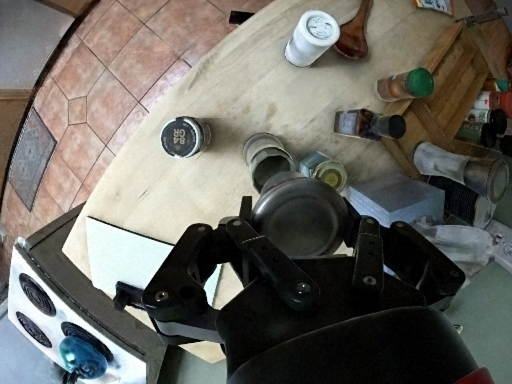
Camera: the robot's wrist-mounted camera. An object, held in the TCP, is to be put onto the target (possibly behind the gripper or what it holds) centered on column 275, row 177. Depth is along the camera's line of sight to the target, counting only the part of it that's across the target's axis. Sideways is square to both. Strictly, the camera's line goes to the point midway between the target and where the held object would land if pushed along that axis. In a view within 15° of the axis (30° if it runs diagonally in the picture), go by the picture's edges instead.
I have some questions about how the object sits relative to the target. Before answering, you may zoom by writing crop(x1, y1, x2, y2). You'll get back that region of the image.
crop(210, 130, 340, 260)
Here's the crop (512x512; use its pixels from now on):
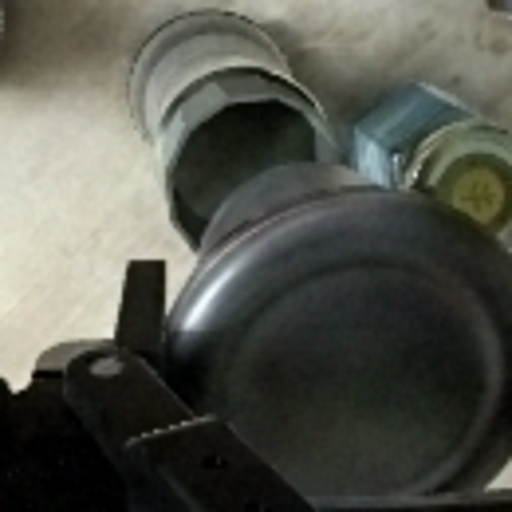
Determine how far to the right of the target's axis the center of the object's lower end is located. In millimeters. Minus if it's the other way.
+0.9
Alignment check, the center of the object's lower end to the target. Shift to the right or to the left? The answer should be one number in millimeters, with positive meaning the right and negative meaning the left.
-0.9
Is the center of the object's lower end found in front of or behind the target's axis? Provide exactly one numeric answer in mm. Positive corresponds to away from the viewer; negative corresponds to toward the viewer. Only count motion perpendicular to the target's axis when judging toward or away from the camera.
+18.8
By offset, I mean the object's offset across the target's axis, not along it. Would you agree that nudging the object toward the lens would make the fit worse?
No
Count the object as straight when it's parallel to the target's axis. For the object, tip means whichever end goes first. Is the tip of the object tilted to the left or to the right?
The tip is tilted to the right.
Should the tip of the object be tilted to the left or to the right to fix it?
The tip should be tilted to the left.
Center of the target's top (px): (259, 186)
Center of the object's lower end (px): (307, 268)
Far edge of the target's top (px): (301, 266)
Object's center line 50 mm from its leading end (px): (348, 364)
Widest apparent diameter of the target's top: 189 px
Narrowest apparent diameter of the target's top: 181 px
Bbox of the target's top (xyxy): [165, 92, 351, 277]
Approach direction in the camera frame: [-0.03, -0.29, 0.96]
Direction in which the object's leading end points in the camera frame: [-0.01, -0.30, 0.96]
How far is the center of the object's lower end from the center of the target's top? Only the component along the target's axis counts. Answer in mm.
Unclear from nearly end-on: about 0 to 14 mm. A look from the side would settle it.
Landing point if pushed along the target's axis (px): (299, 254)
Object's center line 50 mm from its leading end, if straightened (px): (356, 362)
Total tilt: 2°
